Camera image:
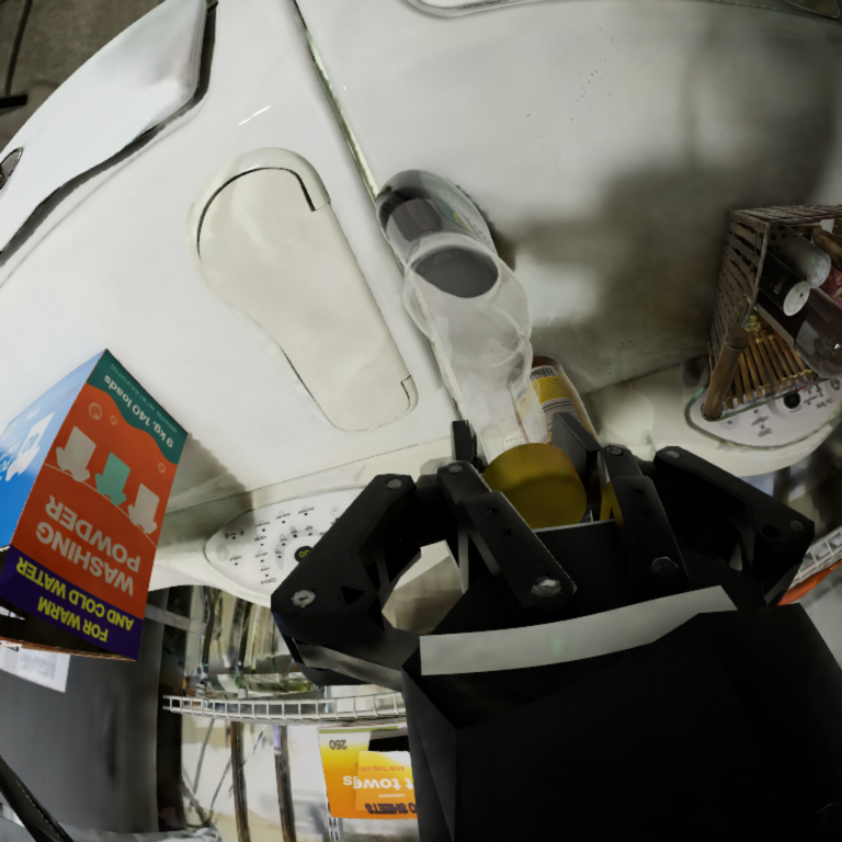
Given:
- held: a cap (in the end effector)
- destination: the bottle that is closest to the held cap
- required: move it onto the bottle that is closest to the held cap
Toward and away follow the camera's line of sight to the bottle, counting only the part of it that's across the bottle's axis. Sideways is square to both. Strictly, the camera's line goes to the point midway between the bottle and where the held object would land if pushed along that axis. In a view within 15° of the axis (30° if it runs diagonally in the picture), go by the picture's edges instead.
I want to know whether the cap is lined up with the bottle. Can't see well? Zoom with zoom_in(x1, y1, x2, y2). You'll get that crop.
zoom_in(400, 350, 620, 570)
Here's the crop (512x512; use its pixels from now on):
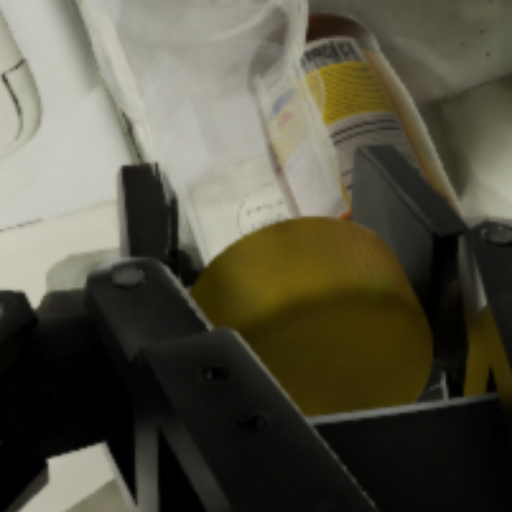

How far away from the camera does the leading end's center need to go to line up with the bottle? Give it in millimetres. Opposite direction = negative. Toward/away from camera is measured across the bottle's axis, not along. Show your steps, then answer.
Leading end at [295, 309], bottle at [258, 200]
Gap along the axis ≈ 17.4 mm
Pushed straight on, it lands at [267, 221]
Its miss has a component of 23.4 px away from the camera
Scale that way ≈ 3.72 px/mm
Offset = 23.4 / 3.72 = 6.3 mm
Answer: -6.3

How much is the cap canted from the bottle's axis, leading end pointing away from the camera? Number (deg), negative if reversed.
18
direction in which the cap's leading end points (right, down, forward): [-0.02, -0.51, 0.86]
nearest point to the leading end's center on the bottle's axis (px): [286, 289]
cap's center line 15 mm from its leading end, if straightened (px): [320, 395]
